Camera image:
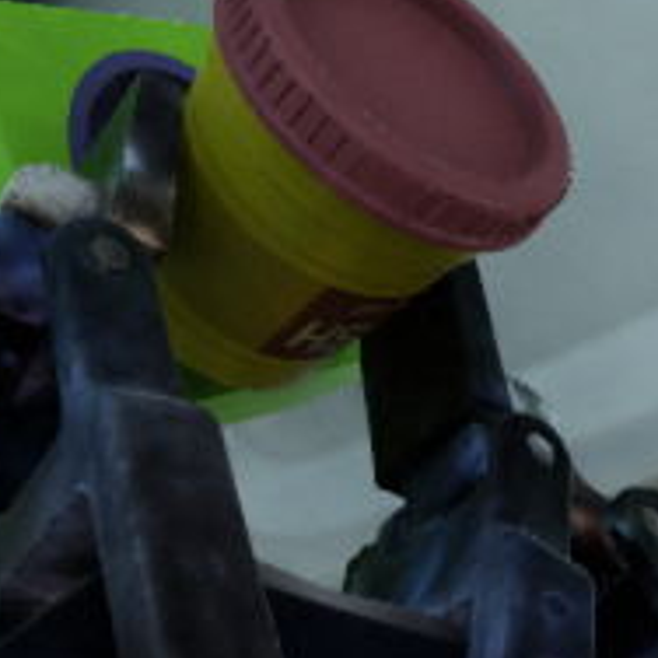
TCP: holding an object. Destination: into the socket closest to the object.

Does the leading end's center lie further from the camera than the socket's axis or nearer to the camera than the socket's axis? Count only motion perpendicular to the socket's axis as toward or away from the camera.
Nearer
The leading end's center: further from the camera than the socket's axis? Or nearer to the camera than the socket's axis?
Nearer
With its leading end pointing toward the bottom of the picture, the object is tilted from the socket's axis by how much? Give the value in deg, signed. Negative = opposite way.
15
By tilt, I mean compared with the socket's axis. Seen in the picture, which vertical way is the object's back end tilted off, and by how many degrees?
Up, 15°
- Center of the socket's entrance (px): (190, 180)
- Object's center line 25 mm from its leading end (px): (311, 184)
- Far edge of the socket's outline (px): (255, 144)
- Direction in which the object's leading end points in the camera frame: [-0.55, 0.67, 0.51]
